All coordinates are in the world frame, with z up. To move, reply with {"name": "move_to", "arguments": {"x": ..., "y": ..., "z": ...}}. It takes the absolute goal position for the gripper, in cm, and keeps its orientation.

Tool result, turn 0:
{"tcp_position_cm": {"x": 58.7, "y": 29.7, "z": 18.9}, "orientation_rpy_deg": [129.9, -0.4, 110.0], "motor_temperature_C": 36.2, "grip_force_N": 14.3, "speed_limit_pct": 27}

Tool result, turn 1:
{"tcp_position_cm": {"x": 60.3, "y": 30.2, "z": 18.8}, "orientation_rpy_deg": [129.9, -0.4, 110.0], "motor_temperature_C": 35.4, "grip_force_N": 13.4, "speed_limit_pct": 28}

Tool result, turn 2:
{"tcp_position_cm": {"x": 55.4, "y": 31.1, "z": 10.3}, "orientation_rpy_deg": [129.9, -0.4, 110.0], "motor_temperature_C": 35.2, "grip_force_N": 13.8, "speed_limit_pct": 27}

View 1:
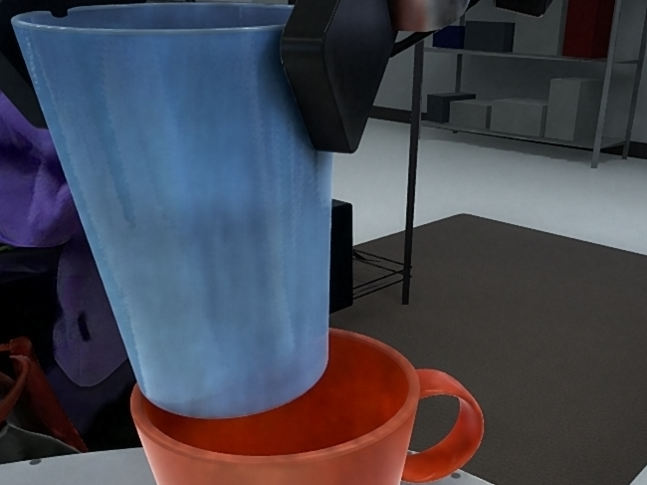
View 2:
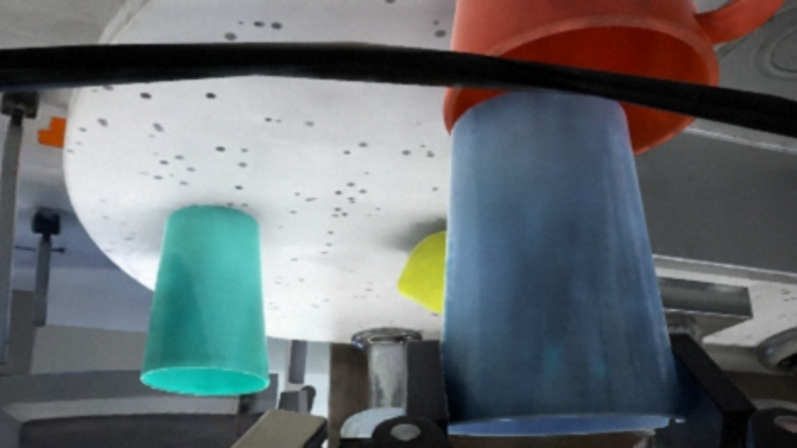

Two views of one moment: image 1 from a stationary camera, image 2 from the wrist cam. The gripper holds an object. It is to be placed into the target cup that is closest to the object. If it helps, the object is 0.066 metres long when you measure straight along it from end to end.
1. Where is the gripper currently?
{"x": 55.4, "y": 31.1, "z": 10.3}
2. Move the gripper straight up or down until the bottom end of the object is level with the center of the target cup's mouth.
{"name": "move_to", "arguments": {"x": 55.4, "y": 31.1, "z": 10.0}}
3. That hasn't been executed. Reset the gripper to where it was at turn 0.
{"name": "move_to", "arguments": {"x": 58.7, "y": 29.7, "z": 18.9}}
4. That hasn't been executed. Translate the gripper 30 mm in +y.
{"name": "move_to", "arguments": {"x": 55.4, "y": 34.1, "z": 10.3}}
